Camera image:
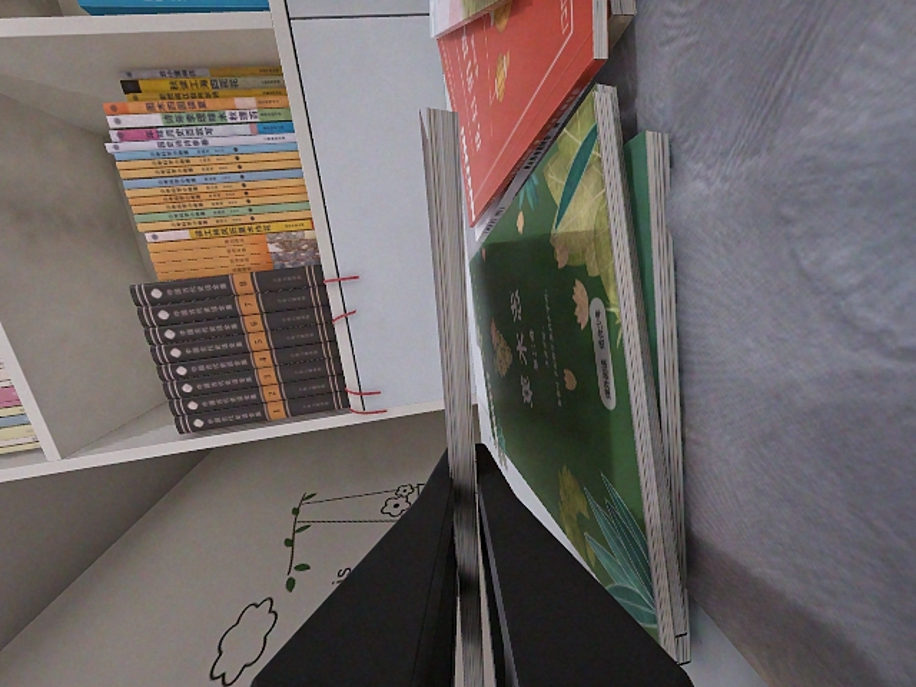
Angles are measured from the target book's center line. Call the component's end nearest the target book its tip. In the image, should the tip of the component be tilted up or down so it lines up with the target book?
up

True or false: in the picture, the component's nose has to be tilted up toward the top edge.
True

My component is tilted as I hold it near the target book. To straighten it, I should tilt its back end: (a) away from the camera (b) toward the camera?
b

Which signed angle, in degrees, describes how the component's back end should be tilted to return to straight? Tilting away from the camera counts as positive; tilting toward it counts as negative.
-8°

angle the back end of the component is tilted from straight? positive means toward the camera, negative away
-8°
